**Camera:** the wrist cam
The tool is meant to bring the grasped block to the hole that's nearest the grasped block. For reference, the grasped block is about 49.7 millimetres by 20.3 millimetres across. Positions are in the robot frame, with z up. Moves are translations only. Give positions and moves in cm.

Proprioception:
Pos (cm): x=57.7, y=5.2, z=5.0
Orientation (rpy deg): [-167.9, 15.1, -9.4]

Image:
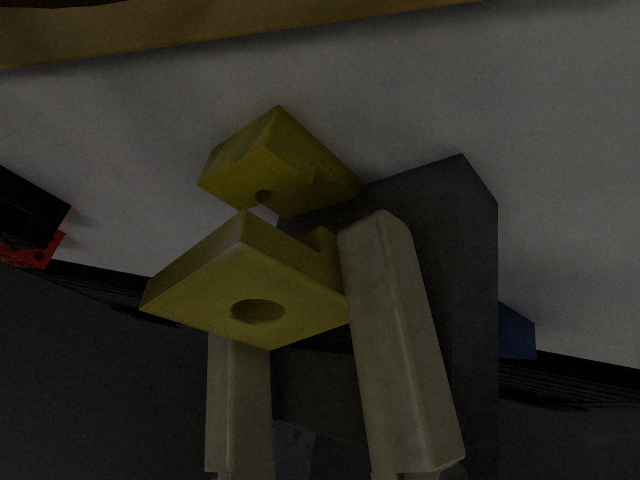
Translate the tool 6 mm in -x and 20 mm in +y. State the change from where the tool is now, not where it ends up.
x=-0.6, y=2.0, z=0.0
